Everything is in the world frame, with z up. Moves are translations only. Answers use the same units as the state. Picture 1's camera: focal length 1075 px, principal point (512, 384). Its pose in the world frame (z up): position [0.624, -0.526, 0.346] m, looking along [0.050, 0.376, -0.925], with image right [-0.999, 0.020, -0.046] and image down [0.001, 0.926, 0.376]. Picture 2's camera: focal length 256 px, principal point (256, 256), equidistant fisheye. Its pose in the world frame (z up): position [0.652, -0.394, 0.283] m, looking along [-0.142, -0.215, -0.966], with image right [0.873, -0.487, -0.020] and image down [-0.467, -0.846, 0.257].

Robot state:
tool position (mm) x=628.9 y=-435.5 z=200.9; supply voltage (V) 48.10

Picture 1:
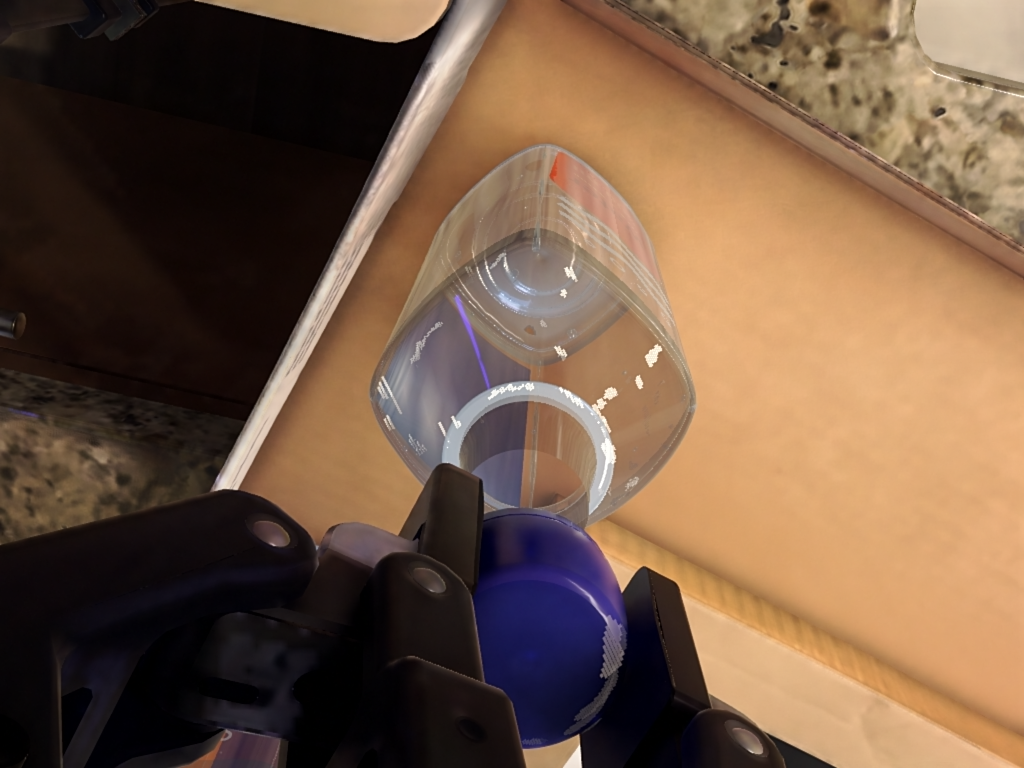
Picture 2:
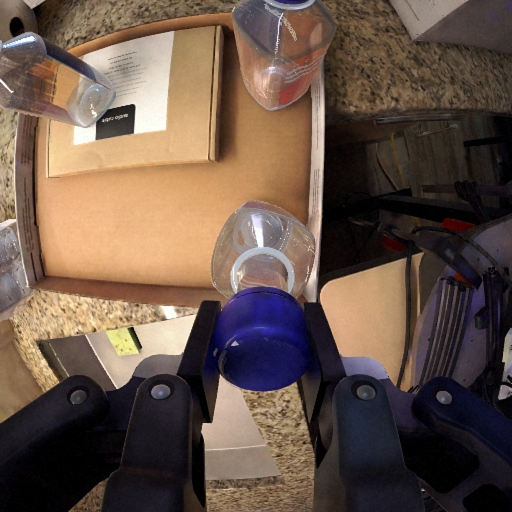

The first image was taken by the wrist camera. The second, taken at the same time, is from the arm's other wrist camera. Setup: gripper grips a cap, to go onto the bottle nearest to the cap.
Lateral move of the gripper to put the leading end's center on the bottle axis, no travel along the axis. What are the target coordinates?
x=628.9 y=-436.0 z=200.9
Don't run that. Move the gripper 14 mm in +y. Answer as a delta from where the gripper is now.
x=0.0 y=14.0 z=0.0
